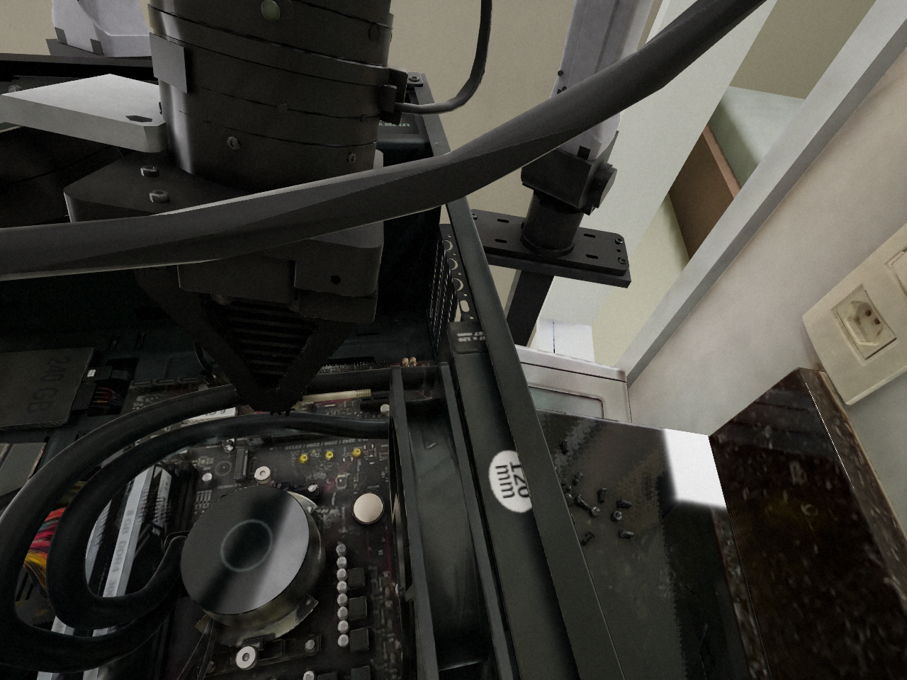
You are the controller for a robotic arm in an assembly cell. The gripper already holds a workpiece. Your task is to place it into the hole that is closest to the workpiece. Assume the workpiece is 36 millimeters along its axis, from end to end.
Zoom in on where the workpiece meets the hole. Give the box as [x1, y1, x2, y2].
[300, 320, 430, 450]
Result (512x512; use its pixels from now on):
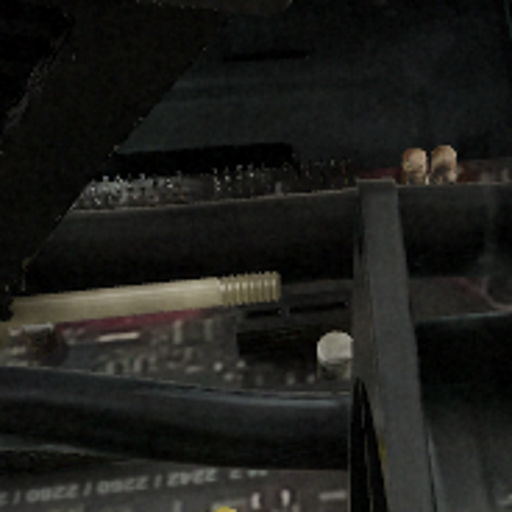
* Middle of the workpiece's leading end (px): x=280, y=285
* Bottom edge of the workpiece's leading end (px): x=281, y=301
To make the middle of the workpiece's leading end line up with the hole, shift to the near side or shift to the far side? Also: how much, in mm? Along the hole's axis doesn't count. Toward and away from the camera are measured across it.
Unclear from this view: somewhere between 25 mm to the near side and 1 mm to the near side. A closer look or another angle would help.
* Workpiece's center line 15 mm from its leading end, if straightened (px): x=143, y=298
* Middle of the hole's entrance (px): x=360, y=251
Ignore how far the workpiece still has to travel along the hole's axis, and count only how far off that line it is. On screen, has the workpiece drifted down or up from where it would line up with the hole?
Down
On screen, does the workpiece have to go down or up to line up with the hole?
Up
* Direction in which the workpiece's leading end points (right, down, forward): [0.98, -0.08, 0.20]
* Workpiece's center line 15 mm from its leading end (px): x=143, y=299
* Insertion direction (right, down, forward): [0.98, -0.07, 0.20]
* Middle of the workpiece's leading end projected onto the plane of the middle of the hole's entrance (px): x=359, y=277
